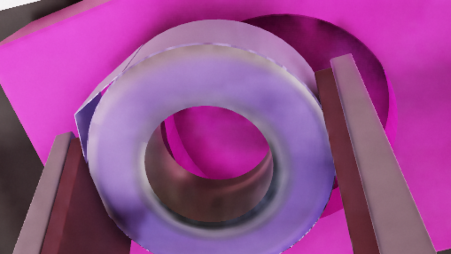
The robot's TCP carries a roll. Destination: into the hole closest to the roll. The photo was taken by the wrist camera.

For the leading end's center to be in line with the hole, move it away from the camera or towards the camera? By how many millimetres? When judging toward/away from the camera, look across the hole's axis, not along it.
Away, 1.6 mm
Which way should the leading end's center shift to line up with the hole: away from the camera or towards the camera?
Away
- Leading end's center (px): (209, 126)
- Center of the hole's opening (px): (271, 124)
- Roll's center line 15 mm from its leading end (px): (200, 158)
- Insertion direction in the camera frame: [0.15, -0.43, 0.89]
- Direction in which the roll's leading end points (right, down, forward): [0.15, -0.43, 0.89]
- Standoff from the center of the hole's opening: 8.7 mm
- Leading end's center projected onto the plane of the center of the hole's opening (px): (212, 110)
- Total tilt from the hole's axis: 0°
